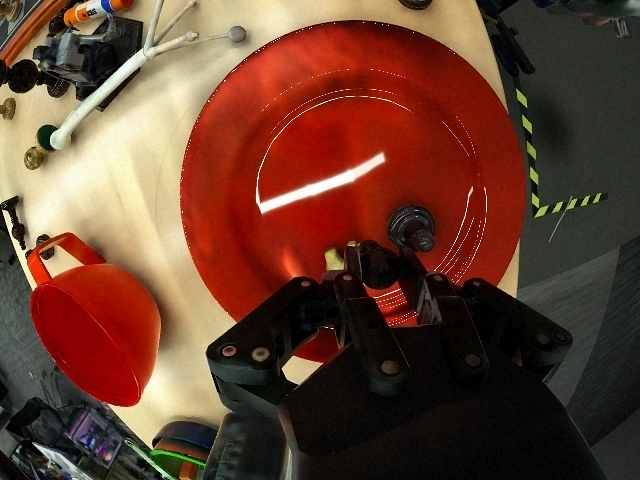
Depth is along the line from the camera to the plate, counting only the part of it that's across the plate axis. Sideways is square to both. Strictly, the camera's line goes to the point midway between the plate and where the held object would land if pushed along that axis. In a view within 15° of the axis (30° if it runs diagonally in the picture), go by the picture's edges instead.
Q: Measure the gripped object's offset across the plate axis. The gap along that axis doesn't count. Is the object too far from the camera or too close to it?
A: Too far from the camera, by 28.4 mm.

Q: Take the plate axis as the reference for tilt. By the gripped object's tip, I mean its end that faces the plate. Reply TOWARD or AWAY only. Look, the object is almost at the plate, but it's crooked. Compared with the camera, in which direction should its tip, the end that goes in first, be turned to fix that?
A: TOWARD

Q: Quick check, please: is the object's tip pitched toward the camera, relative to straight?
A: No

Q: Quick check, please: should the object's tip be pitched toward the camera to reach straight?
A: Yes

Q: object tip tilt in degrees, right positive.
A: -3

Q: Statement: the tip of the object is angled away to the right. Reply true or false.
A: false

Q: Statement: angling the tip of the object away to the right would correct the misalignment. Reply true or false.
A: true
